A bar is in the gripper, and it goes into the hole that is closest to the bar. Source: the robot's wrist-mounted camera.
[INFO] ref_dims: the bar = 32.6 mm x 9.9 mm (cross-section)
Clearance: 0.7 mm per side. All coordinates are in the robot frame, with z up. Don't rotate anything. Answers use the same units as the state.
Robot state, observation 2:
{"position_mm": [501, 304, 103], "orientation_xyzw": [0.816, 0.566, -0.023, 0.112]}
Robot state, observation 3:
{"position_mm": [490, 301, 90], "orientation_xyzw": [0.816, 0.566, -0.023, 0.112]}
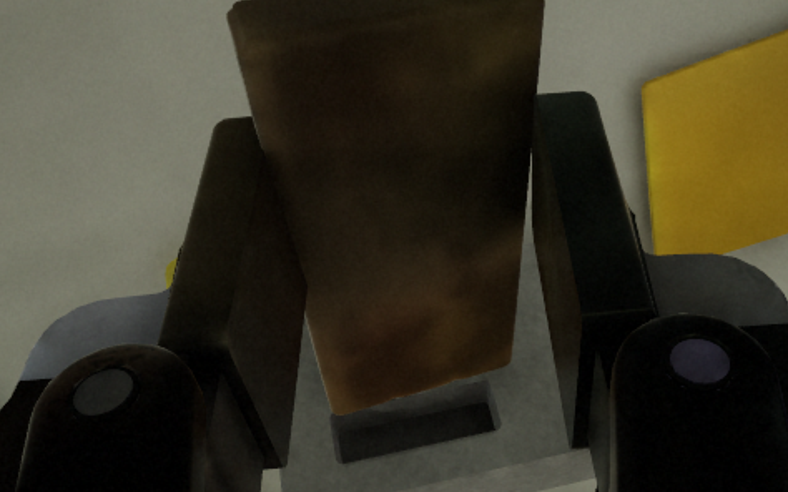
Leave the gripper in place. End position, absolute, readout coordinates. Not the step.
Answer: [490, 301, 90]

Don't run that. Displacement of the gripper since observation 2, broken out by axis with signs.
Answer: [-11, -3, -13]
